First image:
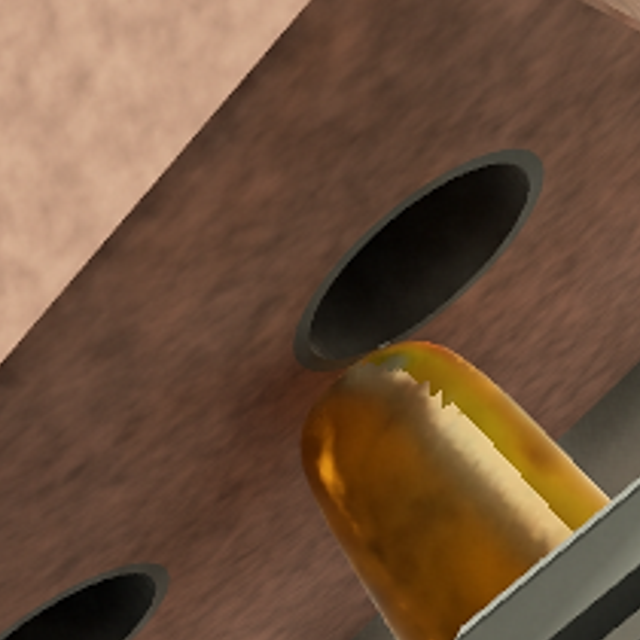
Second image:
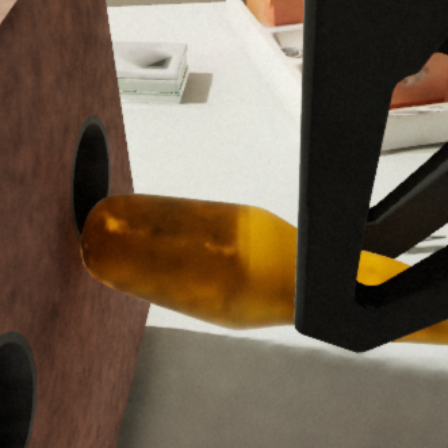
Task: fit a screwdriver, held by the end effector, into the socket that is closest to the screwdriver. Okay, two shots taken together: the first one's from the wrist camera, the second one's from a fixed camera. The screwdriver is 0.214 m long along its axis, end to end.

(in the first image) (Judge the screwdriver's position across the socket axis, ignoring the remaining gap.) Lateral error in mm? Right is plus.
-11.7 mm
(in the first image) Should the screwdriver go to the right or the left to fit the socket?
It should go to the right.
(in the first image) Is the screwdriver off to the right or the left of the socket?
It's off to the left.
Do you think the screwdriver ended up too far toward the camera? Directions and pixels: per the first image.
No
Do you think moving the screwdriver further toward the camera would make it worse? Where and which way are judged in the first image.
No
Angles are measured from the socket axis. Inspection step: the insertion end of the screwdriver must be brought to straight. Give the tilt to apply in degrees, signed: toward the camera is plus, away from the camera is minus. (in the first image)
-9°
